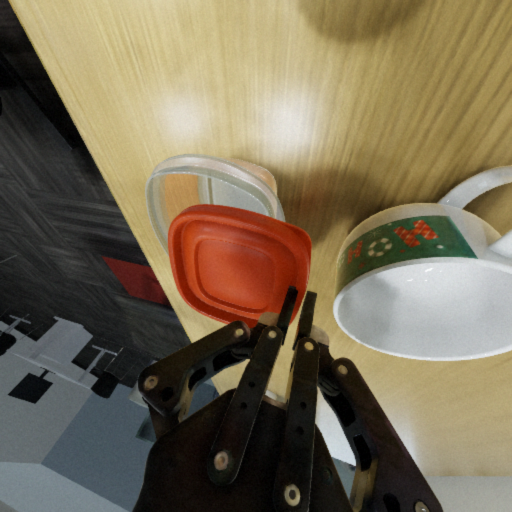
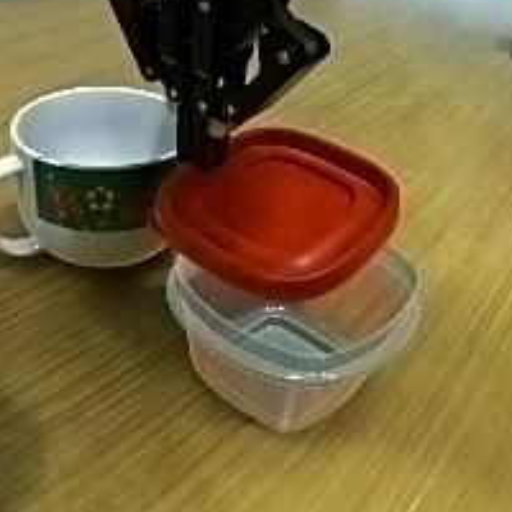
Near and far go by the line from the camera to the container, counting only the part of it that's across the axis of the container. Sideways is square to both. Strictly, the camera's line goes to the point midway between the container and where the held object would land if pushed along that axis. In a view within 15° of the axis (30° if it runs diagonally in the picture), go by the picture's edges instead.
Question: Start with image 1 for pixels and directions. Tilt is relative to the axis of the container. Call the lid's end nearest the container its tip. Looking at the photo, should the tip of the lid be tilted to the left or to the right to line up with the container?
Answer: To the left.

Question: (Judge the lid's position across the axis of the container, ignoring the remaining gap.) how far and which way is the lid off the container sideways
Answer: 35.0 mm right

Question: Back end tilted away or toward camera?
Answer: toward

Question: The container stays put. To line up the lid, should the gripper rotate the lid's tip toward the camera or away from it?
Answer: Rotate the tip 8° toward the camera.
